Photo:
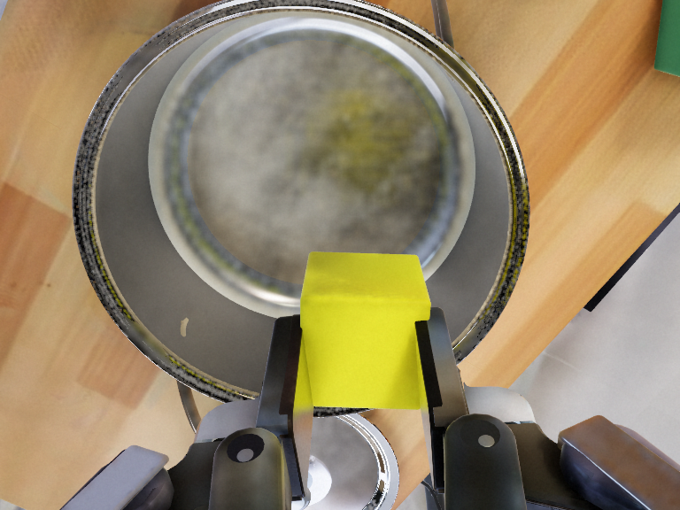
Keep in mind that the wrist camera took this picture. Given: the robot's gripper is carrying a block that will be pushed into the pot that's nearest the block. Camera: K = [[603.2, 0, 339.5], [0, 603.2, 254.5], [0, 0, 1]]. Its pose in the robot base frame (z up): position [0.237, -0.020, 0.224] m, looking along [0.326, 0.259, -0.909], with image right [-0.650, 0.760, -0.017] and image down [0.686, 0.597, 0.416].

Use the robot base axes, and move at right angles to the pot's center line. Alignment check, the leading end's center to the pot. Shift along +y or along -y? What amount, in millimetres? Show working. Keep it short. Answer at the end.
Move right ≈ -18.0 mm, along [-0.60, 0.80, 0.00]
Move to the far side ≈ -12.8 mm, along [0.80, 0.60, 0.00]
y: -18.0 × 0.8 + -12.8 × 0.6 = -22.1 mm
=> -y, 22.1 mm
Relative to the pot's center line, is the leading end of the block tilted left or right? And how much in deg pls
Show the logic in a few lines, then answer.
Leading end at [361, 301]
20 mm back along its center line: [362, 337]
If it were straight, that would be at [362, 341]
The difference has a component of 0.6 px left
At about 4.09 px/mm, that's 0.6 / 4.09 = 0.1 mm
Its rear end leans asin(0.1 / 20) = 0° that way
=> 0 degrees
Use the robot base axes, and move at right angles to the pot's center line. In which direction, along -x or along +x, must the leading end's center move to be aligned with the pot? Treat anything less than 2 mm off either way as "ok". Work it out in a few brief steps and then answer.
Move right ≈ -18.0 mm, along [-0.60, 0.80, 0.00]
Move to the far side ≈ -12.8 mm, along [0.80, 0.60, 0.00]
x: -18.0 × -0.6 + -12.8 × 0.8 = 0.6 mm
=> ok
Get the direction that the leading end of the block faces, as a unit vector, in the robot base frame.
[0.04, 0.04, -1.00]
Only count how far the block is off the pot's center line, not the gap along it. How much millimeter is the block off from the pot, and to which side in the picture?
18.0 mm to the right
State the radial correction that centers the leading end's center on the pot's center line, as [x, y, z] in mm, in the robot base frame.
[0.5, -22.1, 0.0]
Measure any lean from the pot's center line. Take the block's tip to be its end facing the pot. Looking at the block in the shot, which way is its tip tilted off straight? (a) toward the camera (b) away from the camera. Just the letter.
b
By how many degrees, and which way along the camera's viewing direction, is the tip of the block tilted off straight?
3° away from the camera
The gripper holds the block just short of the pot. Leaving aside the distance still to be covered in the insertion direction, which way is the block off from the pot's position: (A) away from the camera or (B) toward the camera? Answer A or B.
A
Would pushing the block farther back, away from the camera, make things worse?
Yes
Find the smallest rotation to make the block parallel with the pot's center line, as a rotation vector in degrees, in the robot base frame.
[-2, 2, 0]
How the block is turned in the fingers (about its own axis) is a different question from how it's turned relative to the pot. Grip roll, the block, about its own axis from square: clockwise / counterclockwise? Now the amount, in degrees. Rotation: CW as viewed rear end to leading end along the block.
clockwise, 7 degrees
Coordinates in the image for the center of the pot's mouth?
[301, 234]
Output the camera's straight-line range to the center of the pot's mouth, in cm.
17.3 cm
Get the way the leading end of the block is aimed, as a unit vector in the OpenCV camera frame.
[0.02, -0.37, 0.93]
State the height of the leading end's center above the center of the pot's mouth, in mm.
13.7 mm
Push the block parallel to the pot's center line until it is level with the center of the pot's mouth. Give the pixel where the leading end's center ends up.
[360, 278]
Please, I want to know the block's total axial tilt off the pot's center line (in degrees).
3 degrees
